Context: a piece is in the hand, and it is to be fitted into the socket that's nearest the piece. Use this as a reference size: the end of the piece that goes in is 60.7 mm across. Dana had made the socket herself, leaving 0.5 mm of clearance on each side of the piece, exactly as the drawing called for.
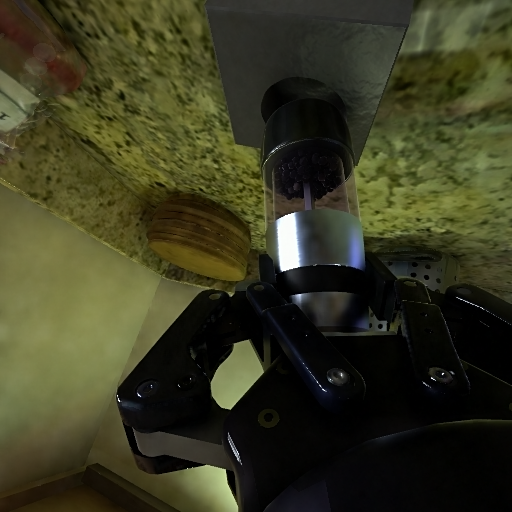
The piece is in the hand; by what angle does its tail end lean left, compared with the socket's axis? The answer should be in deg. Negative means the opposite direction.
-16
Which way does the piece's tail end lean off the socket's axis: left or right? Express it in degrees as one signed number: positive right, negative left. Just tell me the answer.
16
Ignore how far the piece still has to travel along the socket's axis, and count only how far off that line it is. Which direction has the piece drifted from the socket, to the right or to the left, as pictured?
It has drifted to the right.
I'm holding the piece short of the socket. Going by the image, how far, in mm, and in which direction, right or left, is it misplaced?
3.5 mm, right
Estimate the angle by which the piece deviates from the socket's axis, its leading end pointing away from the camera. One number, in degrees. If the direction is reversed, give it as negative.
5
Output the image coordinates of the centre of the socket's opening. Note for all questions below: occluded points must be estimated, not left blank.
(302, 116)
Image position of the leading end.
(303, 130)
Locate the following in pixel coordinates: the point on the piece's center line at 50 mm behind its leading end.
(308, 190)
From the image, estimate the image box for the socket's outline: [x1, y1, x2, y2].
[260, 76, 346, 147]
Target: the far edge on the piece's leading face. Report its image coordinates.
(295, 157)
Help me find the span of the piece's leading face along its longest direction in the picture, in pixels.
81 px
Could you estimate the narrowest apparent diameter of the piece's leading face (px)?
59 px
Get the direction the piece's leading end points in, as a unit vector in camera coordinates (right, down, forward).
[0.00, -0.92, 0.38]
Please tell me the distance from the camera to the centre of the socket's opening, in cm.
23.4 cm
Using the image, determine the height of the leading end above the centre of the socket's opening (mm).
12.0 mm
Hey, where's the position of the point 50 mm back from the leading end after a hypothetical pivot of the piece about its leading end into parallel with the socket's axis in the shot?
(285, 191)
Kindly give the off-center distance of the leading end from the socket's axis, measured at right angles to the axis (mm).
3.6 mm
